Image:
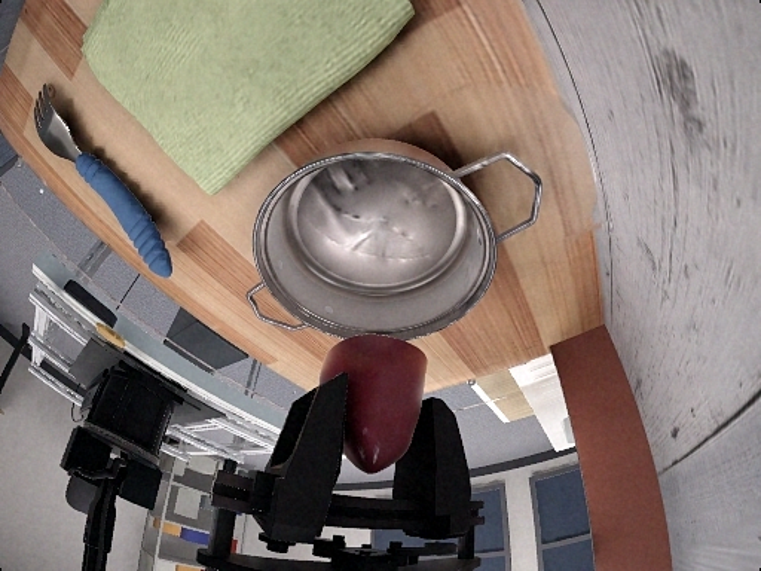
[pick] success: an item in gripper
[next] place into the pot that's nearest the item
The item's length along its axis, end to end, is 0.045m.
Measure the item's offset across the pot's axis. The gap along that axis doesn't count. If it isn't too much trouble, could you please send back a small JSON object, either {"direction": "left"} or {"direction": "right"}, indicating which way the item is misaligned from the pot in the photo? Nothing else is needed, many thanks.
{"direction": "right"}
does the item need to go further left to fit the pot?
yes
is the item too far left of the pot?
no
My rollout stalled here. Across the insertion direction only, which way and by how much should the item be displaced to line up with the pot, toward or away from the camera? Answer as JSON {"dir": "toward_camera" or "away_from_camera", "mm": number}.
{"dir": "toward_camera", "mm": 24.2}
